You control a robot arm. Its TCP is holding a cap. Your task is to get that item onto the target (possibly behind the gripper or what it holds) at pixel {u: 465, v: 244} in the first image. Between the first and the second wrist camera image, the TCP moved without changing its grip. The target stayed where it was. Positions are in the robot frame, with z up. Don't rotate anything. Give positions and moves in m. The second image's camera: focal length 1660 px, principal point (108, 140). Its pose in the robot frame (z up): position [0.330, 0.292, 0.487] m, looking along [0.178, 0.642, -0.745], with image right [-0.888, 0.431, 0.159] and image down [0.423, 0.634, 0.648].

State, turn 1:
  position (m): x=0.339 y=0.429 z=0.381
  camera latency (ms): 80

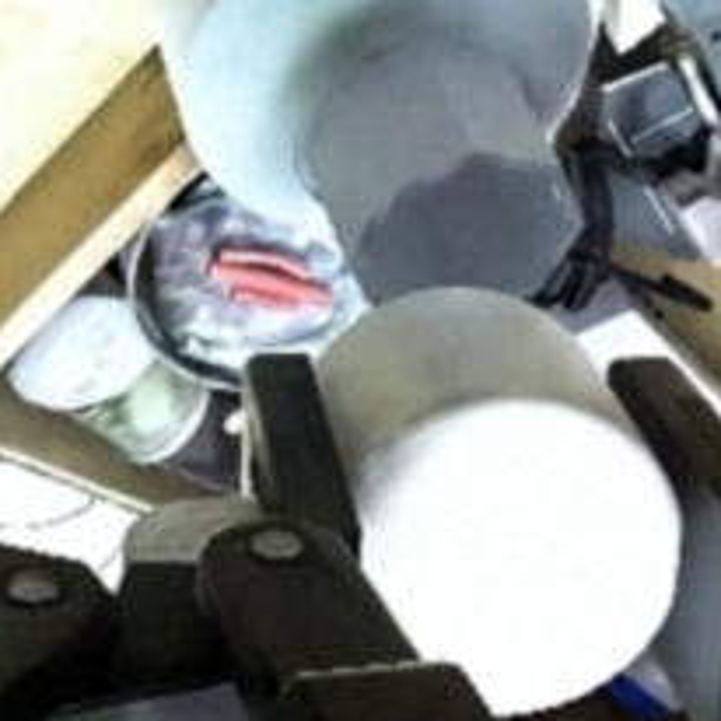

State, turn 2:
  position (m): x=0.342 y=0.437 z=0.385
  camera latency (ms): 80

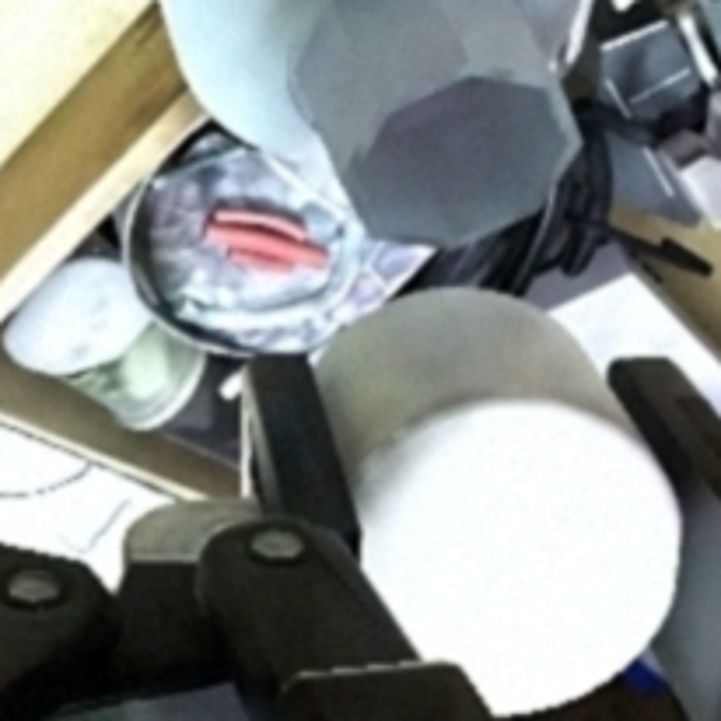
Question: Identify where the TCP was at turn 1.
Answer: x=0.339 y=0.429 z=0.381

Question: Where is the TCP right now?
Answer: x=0.342 y=0.437 z=0.385
